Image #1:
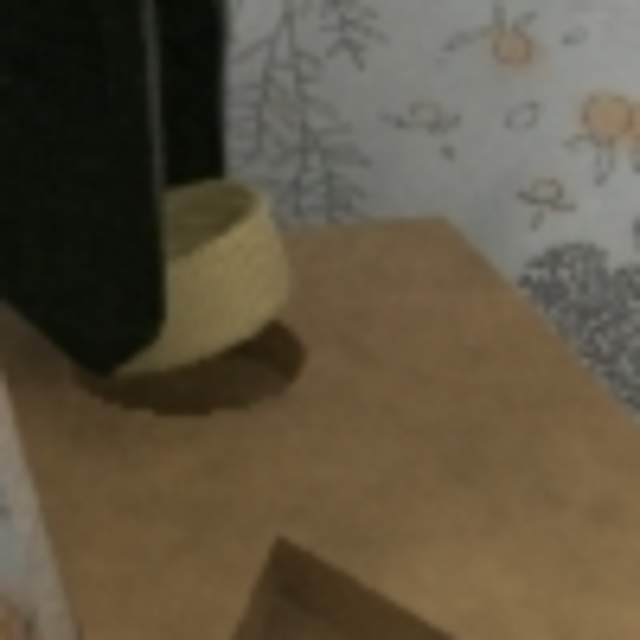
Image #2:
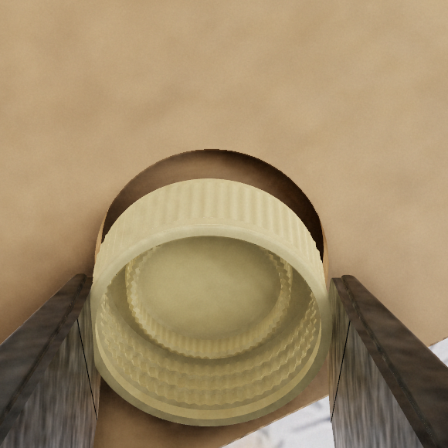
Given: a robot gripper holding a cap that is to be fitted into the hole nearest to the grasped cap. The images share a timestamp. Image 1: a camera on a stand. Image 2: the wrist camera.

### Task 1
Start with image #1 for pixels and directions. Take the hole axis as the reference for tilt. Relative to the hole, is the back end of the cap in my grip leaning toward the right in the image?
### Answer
No

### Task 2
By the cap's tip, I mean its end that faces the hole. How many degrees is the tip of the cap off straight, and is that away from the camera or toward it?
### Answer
4°, toward the camera

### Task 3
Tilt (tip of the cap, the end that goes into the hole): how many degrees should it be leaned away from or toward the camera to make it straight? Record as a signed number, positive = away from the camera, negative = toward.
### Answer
4°

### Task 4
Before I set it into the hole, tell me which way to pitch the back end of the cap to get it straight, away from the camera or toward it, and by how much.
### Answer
Toward the camera by 4°
